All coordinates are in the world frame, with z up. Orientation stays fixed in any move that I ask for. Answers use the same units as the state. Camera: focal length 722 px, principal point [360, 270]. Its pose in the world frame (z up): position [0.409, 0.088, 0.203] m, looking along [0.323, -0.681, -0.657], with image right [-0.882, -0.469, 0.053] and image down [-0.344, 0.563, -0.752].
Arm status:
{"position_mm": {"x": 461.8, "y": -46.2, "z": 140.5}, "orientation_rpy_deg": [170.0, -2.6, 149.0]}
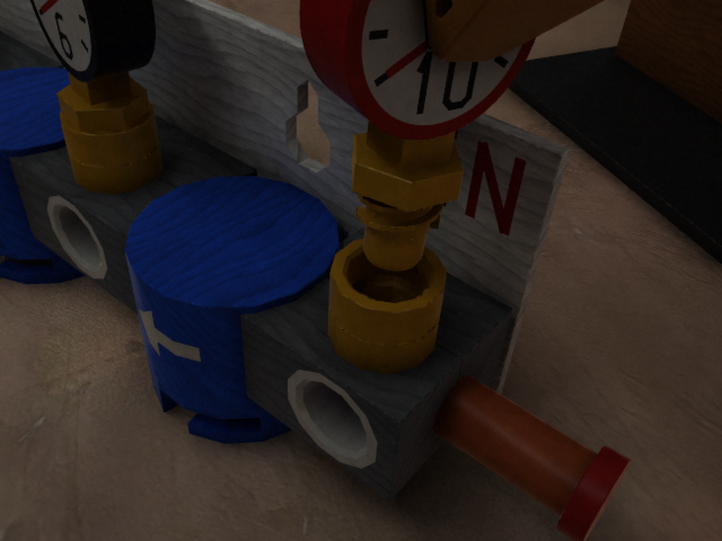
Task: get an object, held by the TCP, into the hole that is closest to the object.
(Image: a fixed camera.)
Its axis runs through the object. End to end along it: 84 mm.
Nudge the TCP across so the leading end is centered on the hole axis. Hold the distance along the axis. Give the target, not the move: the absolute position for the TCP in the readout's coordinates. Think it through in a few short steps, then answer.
Now at {"x": 461.8, "y": -46.2, "z": 140.5}
Move by {"x": 0.2, "y": 0.5, "z": 0.0}
x: 461.8 + 0.2 = 462.0
y: -46.2 + 0.5 = -45.7
z: 140.5 + 0.0 = 140.5
So: {"x": 462.0, "y": -45.7, "z": 140.5}
